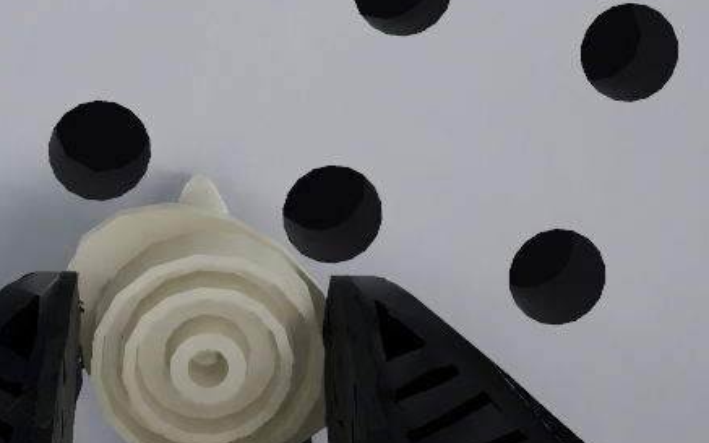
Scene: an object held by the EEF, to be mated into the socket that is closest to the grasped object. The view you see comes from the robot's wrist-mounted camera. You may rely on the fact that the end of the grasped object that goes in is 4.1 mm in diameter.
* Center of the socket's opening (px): (99,150)
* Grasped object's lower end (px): (198,174)
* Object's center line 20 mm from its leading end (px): (202,259)
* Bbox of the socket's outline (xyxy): [48, 100, 150, 200]
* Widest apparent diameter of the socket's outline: 103 px
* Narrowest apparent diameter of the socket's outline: 99 px
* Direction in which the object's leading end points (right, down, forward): [-0.05, -0.19, 0.98]
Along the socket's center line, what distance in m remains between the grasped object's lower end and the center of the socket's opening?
Hard to tell from nearly end-on: about 0.0000 to 0.0140 m. A side view would settle it.
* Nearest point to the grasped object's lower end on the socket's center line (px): (98,156)
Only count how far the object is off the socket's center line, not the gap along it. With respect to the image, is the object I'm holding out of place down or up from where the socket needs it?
down
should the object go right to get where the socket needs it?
no
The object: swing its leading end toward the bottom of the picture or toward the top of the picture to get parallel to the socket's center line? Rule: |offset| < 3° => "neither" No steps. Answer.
Down
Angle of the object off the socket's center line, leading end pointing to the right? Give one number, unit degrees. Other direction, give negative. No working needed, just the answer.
1
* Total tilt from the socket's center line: 5°
